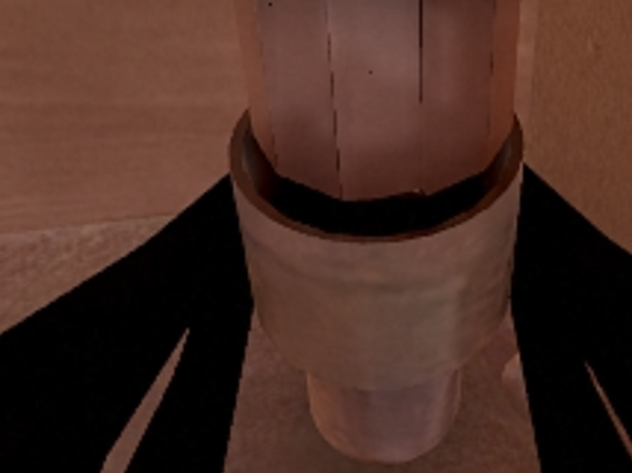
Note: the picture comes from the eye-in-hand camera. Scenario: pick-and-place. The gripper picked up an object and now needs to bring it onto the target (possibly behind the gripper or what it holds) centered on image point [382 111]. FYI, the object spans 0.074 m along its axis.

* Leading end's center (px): [376, 129]
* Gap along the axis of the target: 2 mm
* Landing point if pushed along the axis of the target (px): [375, 118]
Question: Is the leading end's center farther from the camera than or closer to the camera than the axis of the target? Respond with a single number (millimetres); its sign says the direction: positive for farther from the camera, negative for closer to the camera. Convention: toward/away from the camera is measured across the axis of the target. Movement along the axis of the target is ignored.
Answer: -2
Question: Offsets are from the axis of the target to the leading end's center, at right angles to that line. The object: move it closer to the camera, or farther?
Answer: Farther
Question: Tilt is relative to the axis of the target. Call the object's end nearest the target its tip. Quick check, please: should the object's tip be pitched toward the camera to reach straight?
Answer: No
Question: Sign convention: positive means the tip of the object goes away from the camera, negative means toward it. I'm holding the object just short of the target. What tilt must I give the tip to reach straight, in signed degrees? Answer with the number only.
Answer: 2
